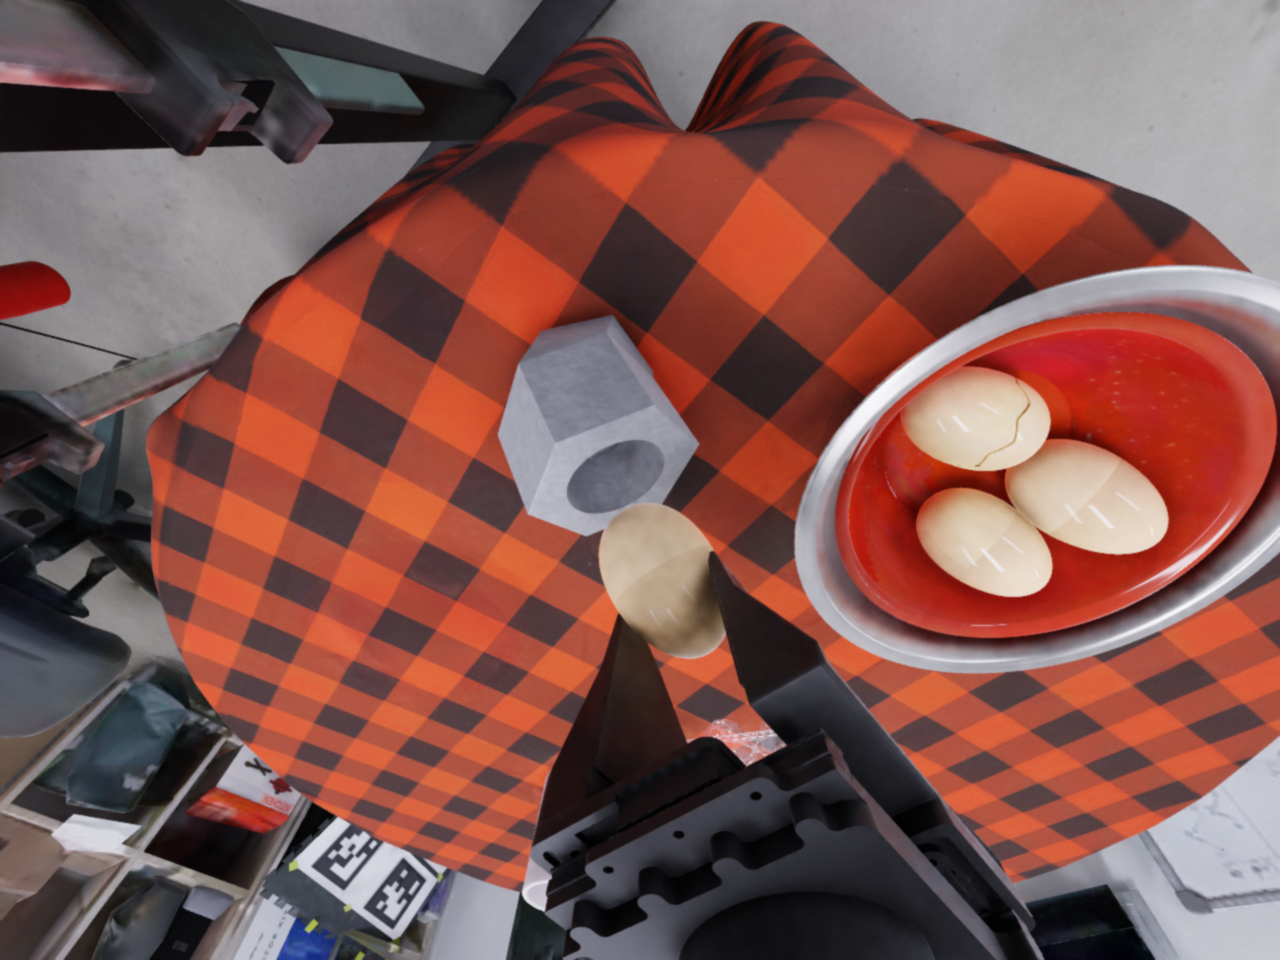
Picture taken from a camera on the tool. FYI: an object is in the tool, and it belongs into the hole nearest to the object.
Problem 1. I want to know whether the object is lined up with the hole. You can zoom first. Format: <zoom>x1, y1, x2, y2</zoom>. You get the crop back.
<zoom>400, 350, 760, 710</zoom>
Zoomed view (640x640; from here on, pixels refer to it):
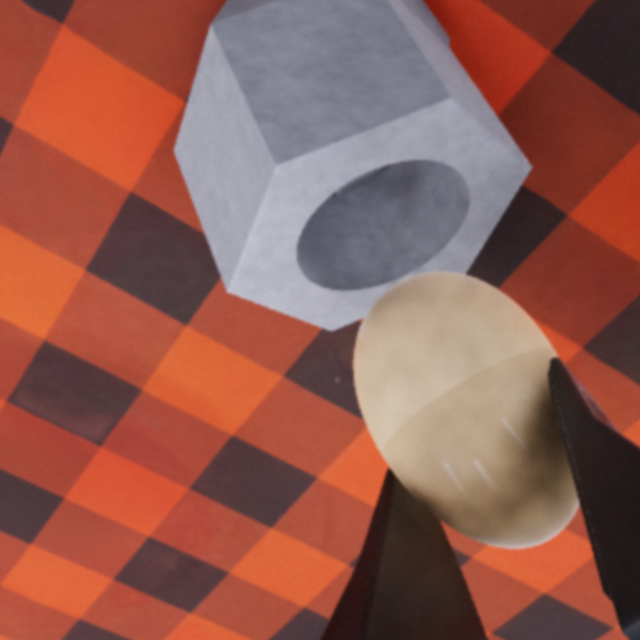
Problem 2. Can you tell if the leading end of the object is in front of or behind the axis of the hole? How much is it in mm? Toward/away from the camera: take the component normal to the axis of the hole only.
0 mm
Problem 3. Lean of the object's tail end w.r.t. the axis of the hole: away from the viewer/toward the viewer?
away
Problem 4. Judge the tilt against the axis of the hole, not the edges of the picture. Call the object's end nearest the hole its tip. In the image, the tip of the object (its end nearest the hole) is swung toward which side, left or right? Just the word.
left
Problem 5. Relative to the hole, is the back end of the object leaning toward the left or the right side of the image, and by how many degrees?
Toward the right side, 4 degrees
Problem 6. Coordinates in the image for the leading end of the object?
[397, 288]
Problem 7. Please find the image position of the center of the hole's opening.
[385, 229]
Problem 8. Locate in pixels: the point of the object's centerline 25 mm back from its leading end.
[452, 377]
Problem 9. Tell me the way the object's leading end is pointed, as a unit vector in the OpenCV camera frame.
[-0.51, -0.79, 0.34]
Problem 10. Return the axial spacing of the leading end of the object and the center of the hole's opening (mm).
16
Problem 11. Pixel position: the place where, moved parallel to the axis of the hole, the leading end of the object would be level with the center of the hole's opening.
[371, 237]
